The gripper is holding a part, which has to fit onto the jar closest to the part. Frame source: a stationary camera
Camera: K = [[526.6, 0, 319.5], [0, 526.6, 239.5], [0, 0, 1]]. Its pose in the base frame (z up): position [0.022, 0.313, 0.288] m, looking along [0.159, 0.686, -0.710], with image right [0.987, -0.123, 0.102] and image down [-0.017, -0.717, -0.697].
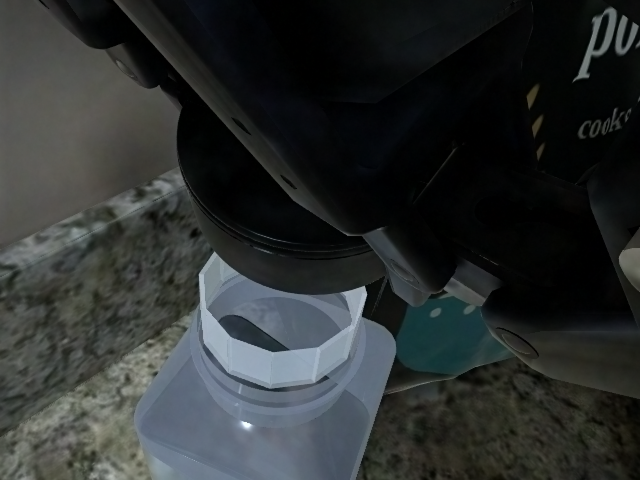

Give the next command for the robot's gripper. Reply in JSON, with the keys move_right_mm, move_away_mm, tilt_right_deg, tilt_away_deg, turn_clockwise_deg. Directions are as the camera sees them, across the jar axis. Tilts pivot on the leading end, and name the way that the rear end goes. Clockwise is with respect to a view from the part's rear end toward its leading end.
{"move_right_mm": -5.0, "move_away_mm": 3.1, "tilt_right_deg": 3, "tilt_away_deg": 16, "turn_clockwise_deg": 0}
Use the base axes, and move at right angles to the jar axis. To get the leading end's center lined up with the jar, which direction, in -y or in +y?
+y
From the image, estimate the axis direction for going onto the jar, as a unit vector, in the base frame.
[0.00, 0.00, -1.00]
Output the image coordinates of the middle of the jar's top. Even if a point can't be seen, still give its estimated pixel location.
(283, 284)
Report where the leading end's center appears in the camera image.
(313, 186)
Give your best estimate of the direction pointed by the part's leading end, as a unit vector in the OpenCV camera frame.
[-0.03, 0.48, 0.88]
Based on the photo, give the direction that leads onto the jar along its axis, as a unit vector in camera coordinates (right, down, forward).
[-0.10, 0.70, 0.71]
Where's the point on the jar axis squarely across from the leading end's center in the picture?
(292, 175)
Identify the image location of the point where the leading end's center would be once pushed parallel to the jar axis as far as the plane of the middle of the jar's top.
(300, 294)
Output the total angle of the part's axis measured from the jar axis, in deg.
17°
